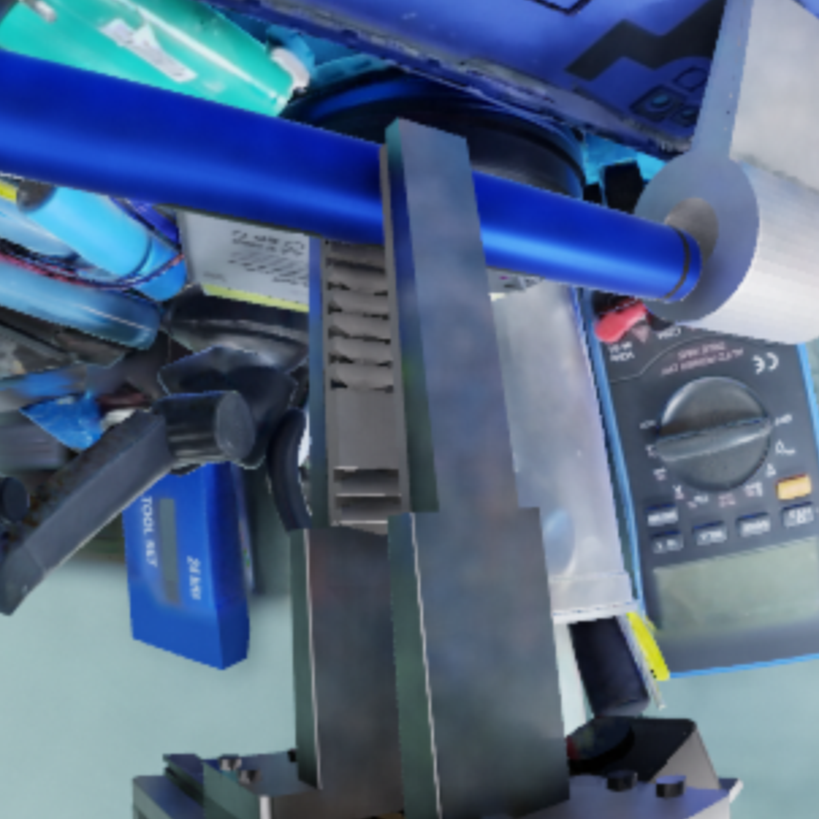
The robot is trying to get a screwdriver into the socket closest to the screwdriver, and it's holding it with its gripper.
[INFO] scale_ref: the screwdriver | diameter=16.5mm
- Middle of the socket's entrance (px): (688, 234)
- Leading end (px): (676, 266)
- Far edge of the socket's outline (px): (662, 228)
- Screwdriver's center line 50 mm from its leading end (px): (505, 226)
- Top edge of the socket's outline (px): (698, 197)
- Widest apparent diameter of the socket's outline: 77 px
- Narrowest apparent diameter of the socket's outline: 56 px
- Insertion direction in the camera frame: [0.88, 0.21, 0.44]
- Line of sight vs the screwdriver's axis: 38 degrees
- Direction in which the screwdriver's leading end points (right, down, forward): [0.85, 0.19, 0.49]
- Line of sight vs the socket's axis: 42 degrees
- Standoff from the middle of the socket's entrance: 3 mm
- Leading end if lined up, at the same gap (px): (679, 232)
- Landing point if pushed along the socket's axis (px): (685, 268)
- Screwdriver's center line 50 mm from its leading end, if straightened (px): (495, 220)
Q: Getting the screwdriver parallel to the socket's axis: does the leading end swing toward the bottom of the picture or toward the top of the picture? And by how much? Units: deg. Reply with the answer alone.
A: Down, 1 degree
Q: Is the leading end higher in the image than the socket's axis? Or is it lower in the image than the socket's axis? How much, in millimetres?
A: Lower, 7 mm
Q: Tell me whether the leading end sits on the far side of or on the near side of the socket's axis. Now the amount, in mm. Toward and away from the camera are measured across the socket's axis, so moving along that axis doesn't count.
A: Near side, 2 mm
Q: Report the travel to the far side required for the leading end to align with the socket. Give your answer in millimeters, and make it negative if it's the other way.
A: 2
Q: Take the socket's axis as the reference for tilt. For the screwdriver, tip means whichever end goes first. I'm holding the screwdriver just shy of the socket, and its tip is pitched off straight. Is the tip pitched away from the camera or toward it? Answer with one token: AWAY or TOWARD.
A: AWAY
